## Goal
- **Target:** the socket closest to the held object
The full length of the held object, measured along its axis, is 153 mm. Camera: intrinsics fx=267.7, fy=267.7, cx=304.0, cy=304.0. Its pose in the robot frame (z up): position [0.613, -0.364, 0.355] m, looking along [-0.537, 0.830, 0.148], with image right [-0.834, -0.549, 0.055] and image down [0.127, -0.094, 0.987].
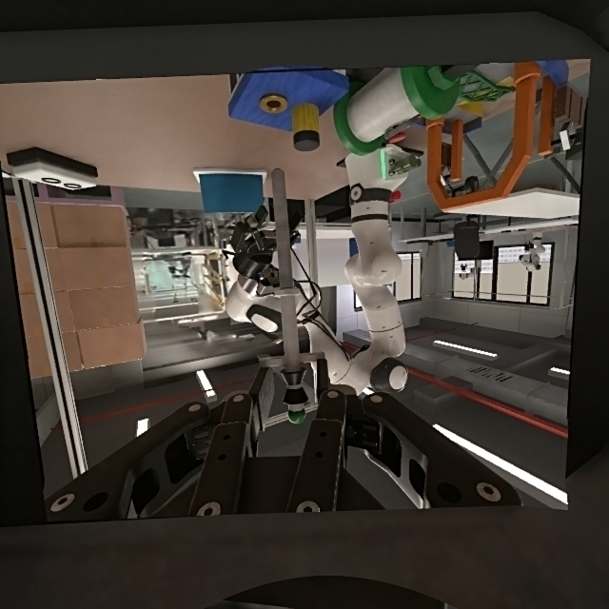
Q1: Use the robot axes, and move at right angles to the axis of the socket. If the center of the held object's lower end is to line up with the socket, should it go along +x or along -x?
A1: -x
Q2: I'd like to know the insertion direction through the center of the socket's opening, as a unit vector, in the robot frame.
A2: [0.00, 0.00, -1.00]
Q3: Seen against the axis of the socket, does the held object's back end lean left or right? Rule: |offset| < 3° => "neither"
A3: neither
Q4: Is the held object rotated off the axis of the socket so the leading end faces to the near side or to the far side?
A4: far side
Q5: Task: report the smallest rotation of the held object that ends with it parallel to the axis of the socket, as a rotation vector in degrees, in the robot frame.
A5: [-8, -3, 0]
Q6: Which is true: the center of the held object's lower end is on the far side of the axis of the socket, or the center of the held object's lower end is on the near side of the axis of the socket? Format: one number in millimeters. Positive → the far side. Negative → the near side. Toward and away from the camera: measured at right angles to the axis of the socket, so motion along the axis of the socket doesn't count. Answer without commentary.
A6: -4
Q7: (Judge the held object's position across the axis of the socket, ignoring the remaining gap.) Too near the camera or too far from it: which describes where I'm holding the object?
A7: Too near the camera.
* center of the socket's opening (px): x=273, y=105
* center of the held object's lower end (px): x=277, y=169
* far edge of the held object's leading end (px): x=277, y=172
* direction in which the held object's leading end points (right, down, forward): [-0.08, -1.00, 0.00]
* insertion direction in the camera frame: [-0.05, -0.99, -0.15]
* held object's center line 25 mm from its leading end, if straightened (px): x=280, y=213
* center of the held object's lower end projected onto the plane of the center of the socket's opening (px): x=273, y=101
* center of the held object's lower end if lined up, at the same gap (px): x=278, y=172
